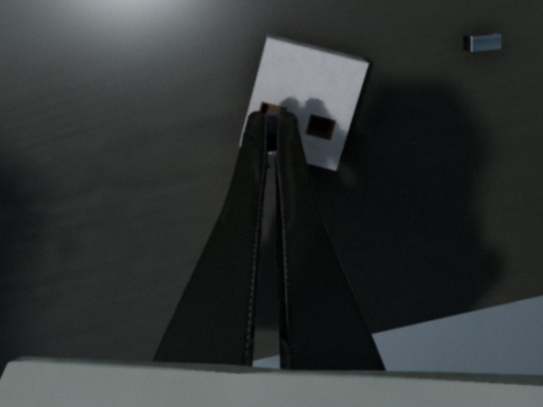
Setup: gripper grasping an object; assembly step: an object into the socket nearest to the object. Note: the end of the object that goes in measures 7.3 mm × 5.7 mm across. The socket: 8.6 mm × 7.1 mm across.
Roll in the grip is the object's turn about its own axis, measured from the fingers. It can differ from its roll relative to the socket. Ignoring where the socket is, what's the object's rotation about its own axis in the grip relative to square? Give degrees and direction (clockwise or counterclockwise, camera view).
12° counterclockwise
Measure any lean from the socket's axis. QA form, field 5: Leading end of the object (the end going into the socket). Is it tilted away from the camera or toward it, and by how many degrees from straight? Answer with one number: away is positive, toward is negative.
-15°
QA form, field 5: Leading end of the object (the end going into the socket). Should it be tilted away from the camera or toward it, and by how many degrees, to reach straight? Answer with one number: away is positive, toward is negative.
15°
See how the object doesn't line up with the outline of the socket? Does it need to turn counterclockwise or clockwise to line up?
clockwise
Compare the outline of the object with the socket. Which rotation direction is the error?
Counterclockwise
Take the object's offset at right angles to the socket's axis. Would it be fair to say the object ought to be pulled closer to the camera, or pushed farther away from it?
pushed
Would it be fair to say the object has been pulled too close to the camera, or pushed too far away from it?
pulled
